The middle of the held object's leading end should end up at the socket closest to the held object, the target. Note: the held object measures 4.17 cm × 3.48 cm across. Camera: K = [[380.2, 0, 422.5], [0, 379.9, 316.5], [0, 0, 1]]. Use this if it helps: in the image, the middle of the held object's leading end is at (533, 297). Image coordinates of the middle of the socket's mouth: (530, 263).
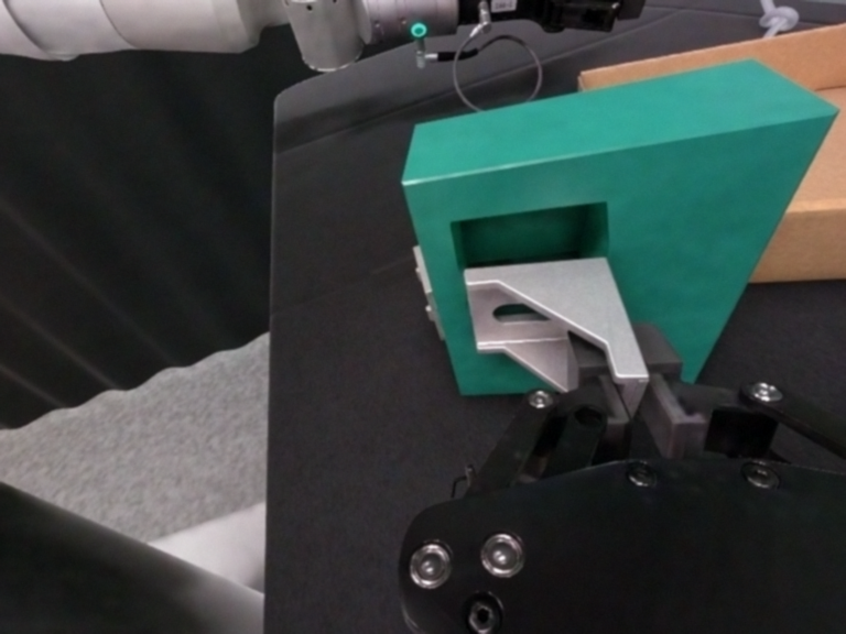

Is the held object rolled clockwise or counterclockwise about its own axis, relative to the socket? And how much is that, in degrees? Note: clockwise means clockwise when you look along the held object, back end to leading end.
0°
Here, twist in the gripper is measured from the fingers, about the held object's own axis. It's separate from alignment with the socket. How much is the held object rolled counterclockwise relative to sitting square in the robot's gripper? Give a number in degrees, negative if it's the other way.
0
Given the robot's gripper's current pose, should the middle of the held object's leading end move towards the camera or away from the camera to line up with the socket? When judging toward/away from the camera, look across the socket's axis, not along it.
towards
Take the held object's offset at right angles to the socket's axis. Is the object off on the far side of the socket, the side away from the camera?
Yes
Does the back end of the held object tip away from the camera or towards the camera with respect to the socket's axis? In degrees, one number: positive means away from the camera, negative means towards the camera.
1
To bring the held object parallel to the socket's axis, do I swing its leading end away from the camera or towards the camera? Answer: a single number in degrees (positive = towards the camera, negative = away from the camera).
-1
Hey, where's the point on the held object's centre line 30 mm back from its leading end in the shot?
(545, 377)
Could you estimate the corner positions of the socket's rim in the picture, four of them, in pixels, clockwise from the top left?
(448, 221), (617, 198), (600, 298), (466, 310)
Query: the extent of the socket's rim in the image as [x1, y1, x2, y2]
[448, 198, 617, 310]
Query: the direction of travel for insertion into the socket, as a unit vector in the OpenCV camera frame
[0.08, -0.74, 0.67]
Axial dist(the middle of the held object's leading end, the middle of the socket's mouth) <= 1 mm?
yes
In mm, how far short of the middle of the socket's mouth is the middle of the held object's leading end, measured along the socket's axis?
0.8 mm
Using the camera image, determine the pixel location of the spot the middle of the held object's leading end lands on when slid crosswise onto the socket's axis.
(530, 264)
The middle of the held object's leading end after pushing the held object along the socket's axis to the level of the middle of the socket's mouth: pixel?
(533, 296)
